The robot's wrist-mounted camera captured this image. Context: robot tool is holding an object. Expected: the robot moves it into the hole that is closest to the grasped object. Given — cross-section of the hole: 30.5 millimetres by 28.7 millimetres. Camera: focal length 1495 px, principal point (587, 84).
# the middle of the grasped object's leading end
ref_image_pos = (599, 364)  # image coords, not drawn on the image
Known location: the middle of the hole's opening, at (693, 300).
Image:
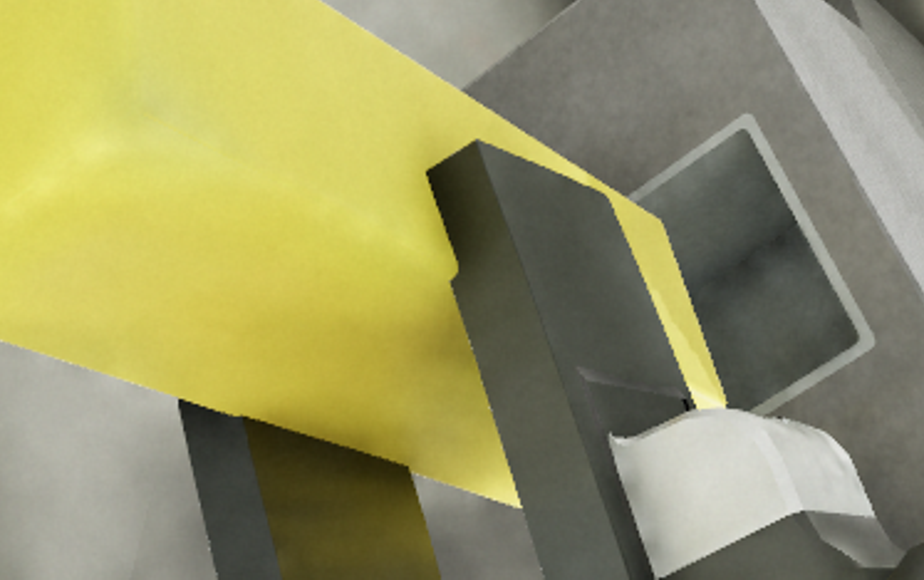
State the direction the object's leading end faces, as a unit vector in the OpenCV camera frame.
[0.54, 0.40, 0.74]

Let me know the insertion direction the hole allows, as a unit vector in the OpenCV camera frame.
[0.52, 0.26, 0.81]

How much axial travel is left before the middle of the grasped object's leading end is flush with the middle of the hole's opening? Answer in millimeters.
7.7 mm

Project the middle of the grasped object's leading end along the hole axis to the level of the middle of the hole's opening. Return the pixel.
(634, 371)

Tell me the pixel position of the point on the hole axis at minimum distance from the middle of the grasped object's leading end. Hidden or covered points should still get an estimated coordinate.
(660, 290)

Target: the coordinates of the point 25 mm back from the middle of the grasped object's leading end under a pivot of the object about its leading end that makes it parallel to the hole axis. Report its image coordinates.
(467, 337)

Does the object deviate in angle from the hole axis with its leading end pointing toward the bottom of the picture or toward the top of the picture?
down

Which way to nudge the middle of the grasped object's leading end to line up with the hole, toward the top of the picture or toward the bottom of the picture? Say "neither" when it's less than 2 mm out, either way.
up

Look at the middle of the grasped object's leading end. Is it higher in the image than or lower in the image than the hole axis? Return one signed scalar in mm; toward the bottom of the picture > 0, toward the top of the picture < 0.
+9.5

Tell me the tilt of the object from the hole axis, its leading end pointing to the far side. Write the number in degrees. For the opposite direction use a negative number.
-4

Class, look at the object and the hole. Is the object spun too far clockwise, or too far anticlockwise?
clockwise

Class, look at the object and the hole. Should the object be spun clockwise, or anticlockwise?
anticlockwise

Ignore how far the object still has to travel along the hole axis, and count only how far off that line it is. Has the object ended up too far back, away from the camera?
Yes
